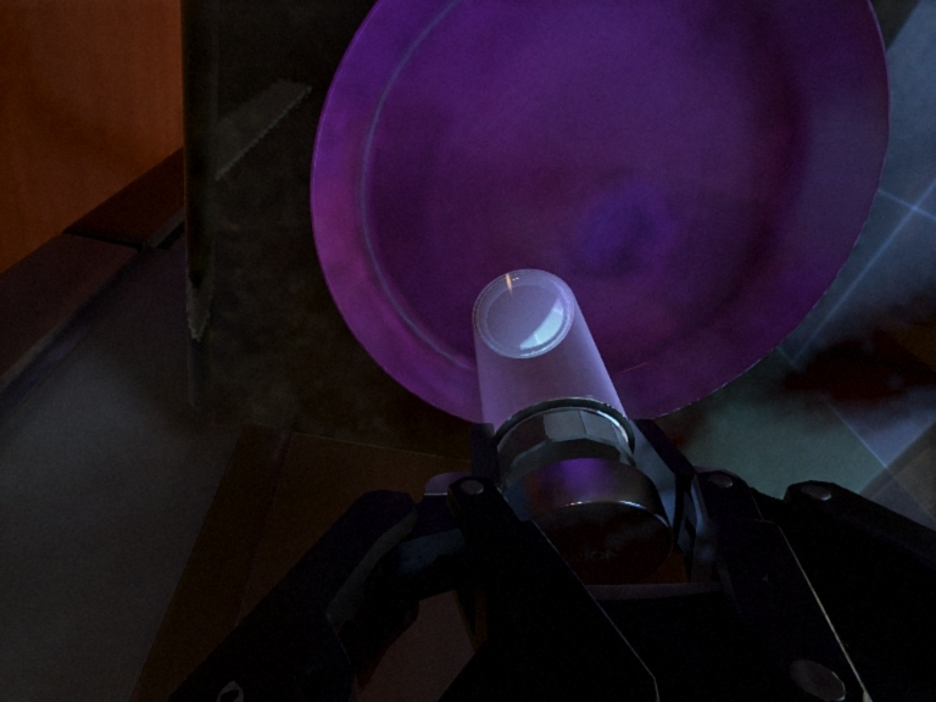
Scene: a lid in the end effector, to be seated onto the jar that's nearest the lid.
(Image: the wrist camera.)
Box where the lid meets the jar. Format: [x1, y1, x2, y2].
[480, 370, 710, 600]
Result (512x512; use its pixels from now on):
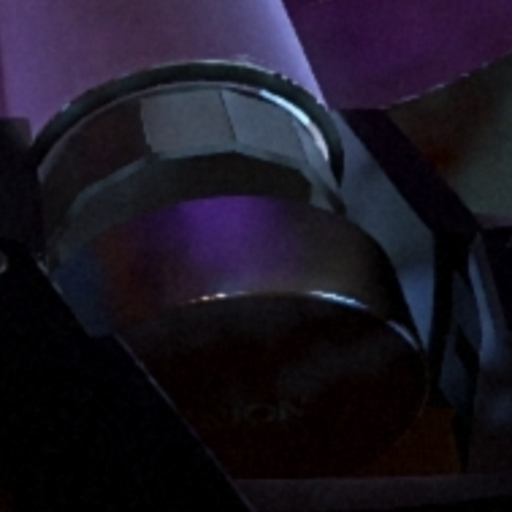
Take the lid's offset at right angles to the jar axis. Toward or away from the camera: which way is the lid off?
Away from the camera
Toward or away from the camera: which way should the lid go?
Toward the camera
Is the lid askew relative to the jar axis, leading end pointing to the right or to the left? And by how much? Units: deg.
2° right
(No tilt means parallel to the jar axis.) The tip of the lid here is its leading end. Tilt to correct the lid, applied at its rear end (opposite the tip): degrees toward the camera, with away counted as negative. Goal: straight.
2°
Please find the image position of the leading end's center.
(212, 316)
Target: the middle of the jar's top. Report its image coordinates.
(197, 252)
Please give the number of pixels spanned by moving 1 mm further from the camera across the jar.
5.3
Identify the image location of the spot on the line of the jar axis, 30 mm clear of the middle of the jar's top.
(257, 482)
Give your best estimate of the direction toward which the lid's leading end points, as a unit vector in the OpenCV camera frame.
[-0.03, -0.61, 0.79]
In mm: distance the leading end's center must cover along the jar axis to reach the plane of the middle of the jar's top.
7.8 mm
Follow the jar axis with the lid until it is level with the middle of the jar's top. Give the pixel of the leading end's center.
(199, 264)
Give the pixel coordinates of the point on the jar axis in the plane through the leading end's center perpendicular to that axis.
(210, 304)
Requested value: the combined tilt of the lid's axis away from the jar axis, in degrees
2
